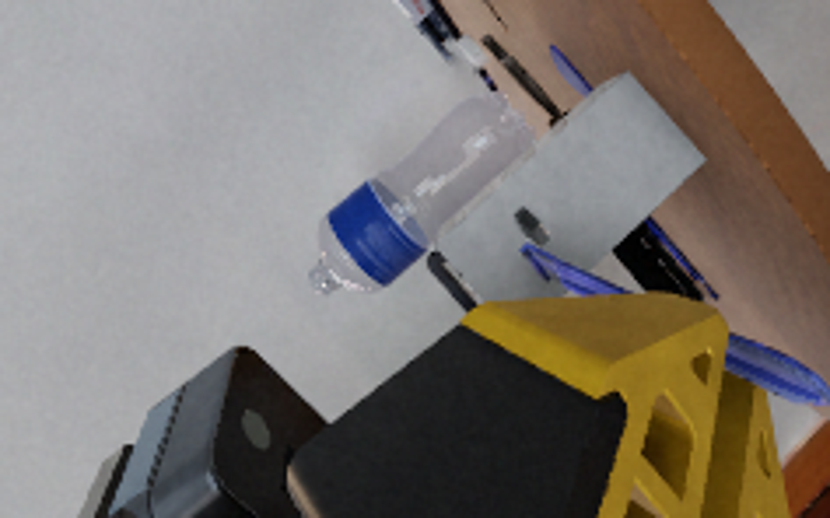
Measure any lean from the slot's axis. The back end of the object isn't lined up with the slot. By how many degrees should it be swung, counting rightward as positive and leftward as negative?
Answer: -27.1°

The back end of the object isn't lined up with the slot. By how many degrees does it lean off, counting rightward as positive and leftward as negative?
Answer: +27.1°

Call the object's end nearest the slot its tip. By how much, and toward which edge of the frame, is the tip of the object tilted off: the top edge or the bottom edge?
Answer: 5.6° toward the top edge

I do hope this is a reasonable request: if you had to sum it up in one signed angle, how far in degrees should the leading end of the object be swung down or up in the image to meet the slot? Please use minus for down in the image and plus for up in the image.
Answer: -5.6°

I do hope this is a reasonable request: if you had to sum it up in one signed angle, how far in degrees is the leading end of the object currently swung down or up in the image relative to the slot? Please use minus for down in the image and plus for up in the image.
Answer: +5.6°

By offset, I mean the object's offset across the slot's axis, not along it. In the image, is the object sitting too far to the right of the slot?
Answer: No

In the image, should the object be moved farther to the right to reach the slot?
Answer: Yes

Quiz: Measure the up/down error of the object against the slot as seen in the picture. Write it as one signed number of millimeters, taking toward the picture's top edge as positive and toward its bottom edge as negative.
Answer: -4 mm

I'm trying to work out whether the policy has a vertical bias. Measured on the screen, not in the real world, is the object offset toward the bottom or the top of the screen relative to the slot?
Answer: Bottom
